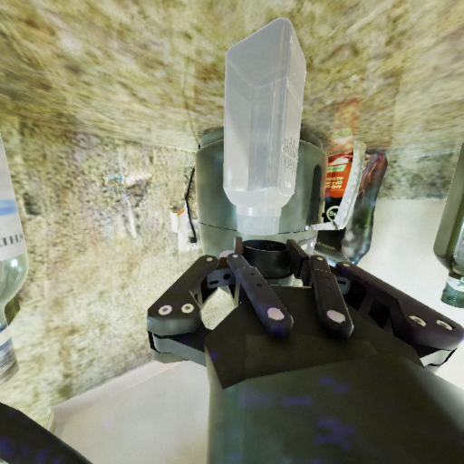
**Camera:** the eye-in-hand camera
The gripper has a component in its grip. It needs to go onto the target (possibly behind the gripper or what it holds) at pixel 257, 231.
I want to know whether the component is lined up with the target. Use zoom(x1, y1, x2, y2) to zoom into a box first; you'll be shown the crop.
zoom(210, 190, 320, 300)
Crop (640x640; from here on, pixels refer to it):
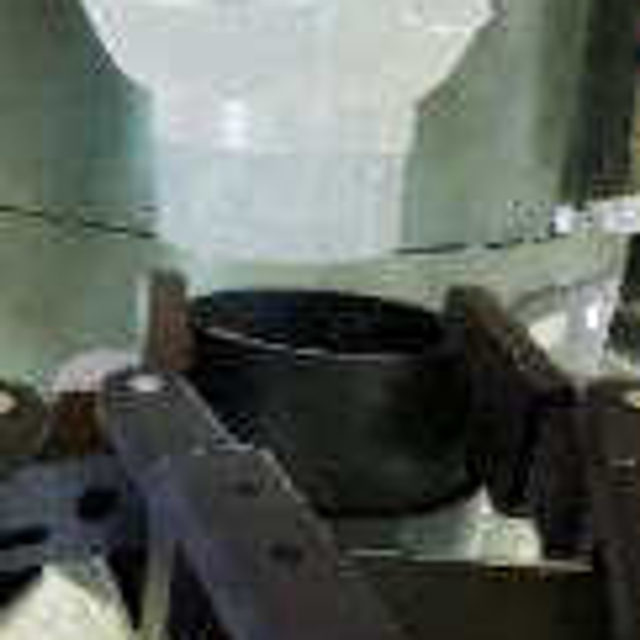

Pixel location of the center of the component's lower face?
[324, 315]

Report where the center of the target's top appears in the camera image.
[274, 237]

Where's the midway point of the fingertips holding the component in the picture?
[311, 323]

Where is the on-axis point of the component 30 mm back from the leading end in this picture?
[311, 491]

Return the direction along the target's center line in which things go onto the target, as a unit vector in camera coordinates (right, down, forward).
[0.03, -0.98, -0.20]

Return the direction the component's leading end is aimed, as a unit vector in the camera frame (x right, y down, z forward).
[0.04, -0.99, -0.15]

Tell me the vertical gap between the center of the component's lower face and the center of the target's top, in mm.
10 mm

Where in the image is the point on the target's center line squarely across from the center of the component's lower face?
[271, 293]

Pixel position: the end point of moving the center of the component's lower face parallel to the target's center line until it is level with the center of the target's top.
[328, 254]

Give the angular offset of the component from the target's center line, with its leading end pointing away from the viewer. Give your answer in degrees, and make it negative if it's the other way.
3

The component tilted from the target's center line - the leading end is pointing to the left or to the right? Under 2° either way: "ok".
ok

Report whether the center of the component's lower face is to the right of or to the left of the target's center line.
Right

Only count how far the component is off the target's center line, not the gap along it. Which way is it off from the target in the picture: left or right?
Right

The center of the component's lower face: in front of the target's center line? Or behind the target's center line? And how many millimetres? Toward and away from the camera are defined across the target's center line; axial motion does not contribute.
Unclear from this view: probably between 30 mm in front and 9 mm in front. A closer look or another angle would help.

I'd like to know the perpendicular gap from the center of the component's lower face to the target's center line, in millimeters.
15 mm
